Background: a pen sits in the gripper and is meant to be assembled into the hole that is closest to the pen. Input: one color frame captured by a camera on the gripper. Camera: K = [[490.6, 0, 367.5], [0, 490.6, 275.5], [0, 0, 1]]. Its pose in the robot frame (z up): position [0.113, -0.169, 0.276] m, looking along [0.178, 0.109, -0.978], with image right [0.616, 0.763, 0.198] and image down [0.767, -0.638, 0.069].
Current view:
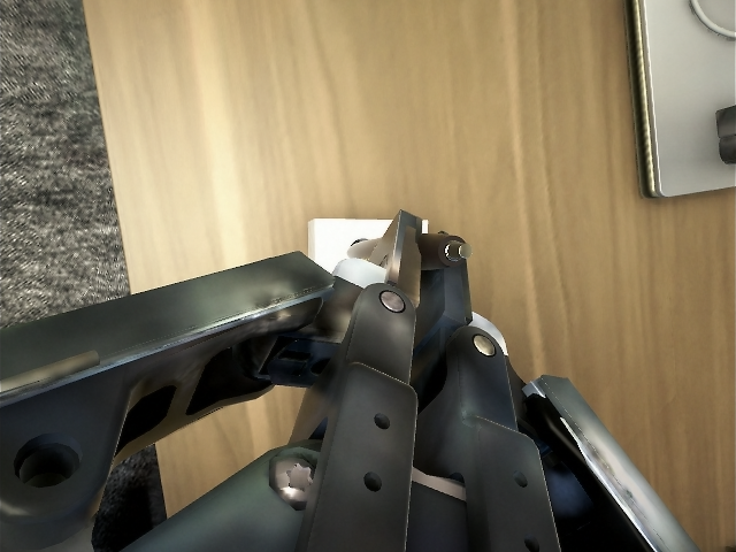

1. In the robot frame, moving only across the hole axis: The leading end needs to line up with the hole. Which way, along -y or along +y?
+y

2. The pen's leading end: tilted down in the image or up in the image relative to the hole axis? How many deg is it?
down, 1°

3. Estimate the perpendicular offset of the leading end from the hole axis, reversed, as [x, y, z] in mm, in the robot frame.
[3.9, 4.5, 0.0]

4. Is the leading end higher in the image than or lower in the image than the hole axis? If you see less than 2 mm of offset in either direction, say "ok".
ok

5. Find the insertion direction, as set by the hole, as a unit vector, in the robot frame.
[0.00, 0.00, -1.00]

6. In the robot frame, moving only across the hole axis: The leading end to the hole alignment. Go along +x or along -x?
+x

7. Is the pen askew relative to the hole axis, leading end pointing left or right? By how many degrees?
0°

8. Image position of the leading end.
[351, 252]

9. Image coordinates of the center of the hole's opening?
[363, 253]

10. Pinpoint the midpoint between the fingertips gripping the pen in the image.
[412, 249]

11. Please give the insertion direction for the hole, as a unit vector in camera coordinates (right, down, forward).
[-0.20, -0.07, 0.98]

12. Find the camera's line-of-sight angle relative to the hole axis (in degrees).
11°

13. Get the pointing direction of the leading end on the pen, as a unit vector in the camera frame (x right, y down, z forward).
[-0.20, -0.04, 0.98]

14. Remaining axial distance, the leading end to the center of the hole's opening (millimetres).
Can't tell exactly when looking along the axis: about 0 to 23 mm. A side view would settle it.

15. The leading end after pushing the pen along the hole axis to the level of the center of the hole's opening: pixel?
[351, 252]

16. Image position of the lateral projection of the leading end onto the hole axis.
[364, 253]

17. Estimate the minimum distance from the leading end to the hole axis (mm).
5.9 mm
